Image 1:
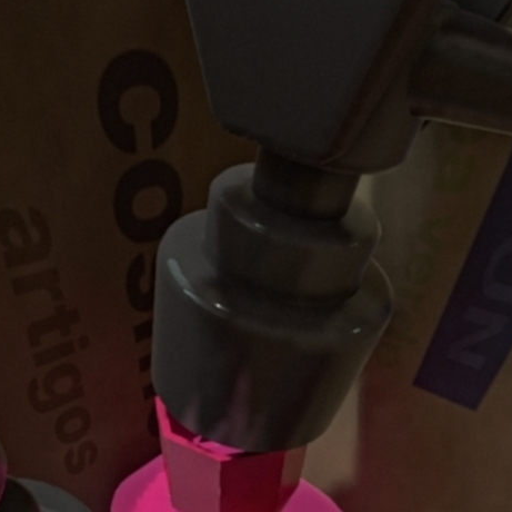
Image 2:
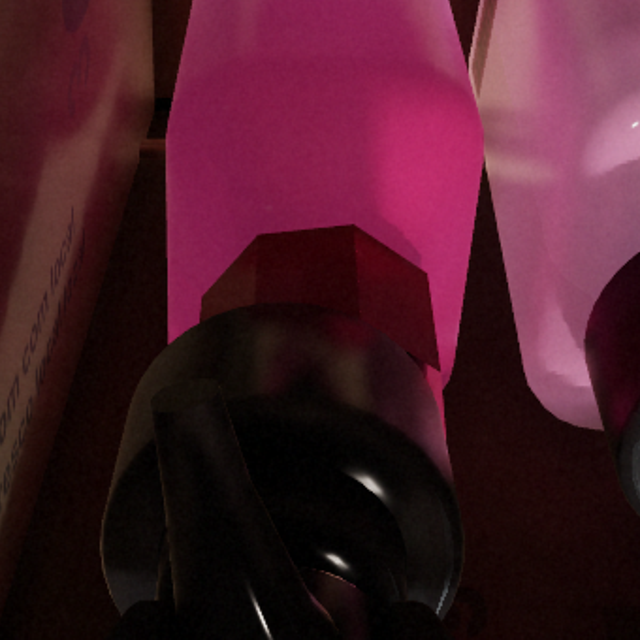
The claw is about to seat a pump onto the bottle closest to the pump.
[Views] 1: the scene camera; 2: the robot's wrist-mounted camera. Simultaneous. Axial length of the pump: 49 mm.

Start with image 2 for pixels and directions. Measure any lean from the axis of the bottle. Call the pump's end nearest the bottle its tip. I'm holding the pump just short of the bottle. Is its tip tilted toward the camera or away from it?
Away from the camera.

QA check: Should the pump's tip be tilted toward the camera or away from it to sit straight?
The tip should be tilted 12° toward the camera.

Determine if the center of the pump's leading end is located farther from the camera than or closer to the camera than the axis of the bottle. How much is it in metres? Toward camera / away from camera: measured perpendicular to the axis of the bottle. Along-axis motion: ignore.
0.0001 m farther

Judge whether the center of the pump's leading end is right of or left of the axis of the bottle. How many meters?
0.0042 m left

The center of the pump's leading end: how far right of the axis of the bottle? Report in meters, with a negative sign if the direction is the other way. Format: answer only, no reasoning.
-0.0042

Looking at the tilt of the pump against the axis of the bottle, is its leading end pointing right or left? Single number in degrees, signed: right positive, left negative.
0
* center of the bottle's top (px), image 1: (233, 405)
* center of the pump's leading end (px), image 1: (247, 378)
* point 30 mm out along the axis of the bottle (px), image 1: (240, 226)
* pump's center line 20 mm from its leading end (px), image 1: (276, 275)
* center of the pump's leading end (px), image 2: (283, 447)
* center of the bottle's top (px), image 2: (320, 424)
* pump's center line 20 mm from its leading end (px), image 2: (282, 550)
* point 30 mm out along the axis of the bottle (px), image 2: (324, 632)
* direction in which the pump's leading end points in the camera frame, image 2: [0.02, -0.40, 0.92]
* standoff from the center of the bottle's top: 0.0039 m
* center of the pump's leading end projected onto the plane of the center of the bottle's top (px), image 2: (284, 424)
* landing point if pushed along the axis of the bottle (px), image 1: (246, 395)

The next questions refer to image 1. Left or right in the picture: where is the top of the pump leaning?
Right

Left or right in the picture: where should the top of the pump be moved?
Left
